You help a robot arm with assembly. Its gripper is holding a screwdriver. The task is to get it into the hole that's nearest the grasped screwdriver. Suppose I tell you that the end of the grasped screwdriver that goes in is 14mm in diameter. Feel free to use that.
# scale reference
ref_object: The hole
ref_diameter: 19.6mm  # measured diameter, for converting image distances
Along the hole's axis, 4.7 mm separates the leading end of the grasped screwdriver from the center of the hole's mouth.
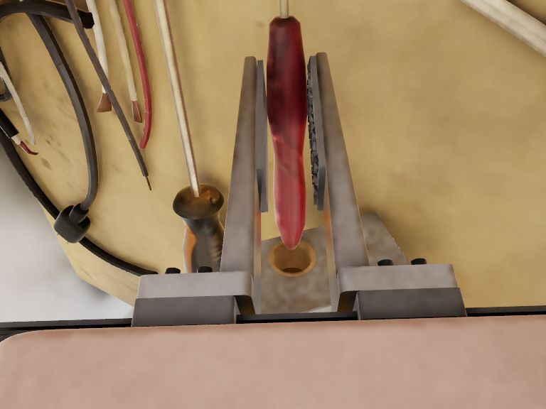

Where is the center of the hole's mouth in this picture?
(292, 257)

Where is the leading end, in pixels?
(291, 247)

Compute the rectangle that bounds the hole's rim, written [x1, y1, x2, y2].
[271, 241, 312, 273]

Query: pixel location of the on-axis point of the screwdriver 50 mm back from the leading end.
(288, 162)

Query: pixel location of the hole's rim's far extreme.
(291, 241)

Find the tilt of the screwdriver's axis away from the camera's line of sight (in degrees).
44°

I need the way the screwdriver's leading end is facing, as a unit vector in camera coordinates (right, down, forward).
[0.05, 0.76, 0.65]

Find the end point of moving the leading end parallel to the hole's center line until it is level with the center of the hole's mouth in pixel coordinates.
(291, 253)

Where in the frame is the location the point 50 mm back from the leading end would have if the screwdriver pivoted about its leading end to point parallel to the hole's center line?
(290, 167)

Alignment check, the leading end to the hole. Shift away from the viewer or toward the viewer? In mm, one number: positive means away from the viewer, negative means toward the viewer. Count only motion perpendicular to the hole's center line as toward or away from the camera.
-2.2

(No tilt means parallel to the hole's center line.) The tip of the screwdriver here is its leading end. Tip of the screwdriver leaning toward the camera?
Yes

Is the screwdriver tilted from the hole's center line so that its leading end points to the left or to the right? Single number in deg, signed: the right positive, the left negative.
1

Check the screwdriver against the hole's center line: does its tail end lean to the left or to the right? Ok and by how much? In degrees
Left, 1°

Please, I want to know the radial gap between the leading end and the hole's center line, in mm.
2.2 mm
